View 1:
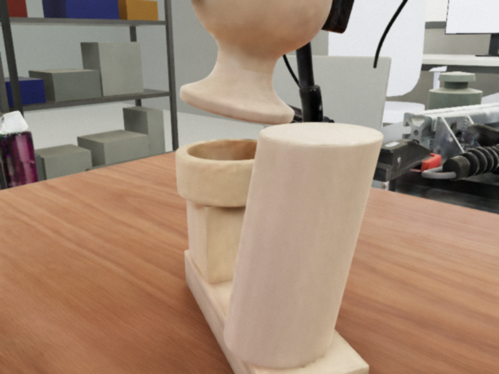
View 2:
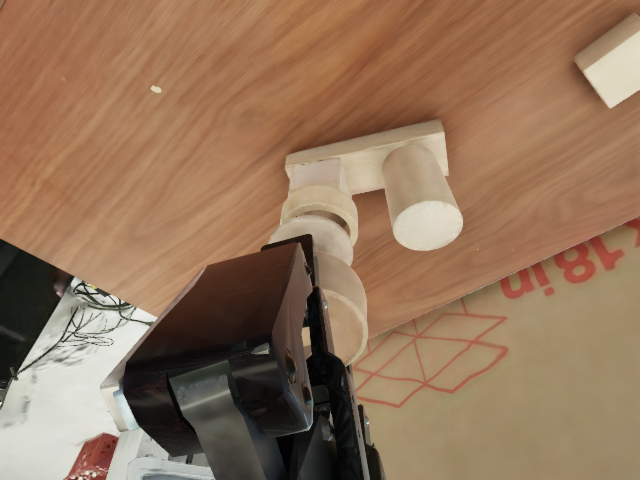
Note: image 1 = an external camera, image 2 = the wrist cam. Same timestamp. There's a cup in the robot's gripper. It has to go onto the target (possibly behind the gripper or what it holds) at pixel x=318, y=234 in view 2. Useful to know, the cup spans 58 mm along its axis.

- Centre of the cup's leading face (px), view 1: (236, 109)
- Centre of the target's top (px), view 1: (231, 149)
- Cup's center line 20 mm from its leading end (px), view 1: (248, 53)
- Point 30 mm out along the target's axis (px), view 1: (230, 64)
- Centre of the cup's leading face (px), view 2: (310, 251)
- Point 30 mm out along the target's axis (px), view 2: (316, 279)
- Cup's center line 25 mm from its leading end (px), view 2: (309, 282)
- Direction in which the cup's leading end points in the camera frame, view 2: [0.00, -0.54, 0.84]
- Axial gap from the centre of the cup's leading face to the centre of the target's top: 13.8 mm
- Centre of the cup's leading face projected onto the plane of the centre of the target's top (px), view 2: (311, 231)
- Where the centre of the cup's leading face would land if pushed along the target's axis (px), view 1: (236, 147)
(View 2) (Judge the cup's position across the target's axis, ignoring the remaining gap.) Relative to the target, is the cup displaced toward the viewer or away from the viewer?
Toward the viewer
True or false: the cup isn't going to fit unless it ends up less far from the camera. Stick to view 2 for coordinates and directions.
False
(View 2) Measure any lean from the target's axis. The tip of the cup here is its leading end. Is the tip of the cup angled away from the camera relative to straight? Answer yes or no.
yes
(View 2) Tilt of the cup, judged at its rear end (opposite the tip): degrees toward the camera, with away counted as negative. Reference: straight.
13°
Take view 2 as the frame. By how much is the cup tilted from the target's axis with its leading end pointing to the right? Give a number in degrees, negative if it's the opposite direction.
-1
